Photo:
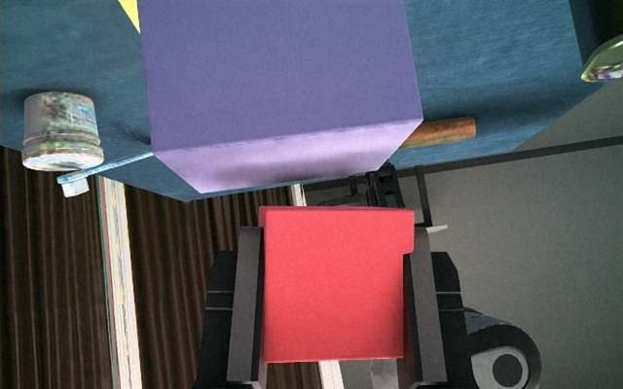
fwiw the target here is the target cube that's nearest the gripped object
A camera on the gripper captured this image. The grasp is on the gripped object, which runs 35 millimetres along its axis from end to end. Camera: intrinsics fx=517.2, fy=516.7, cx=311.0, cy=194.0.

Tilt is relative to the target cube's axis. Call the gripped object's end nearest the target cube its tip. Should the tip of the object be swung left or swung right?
It should be swung left.
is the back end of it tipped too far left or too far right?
left
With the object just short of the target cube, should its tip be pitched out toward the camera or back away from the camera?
Back away from the camera
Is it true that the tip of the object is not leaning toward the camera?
No
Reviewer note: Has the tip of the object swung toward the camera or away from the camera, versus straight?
The tip has swung 7° toward the camera.
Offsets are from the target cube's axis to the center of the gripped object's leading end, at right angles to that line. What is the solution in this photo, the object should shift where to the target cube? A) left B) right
A
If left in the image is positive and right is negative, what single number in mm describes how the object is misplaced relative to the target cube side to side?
-8 mm
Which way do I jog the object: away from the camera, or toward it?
toward
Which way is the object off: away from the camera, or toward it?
away
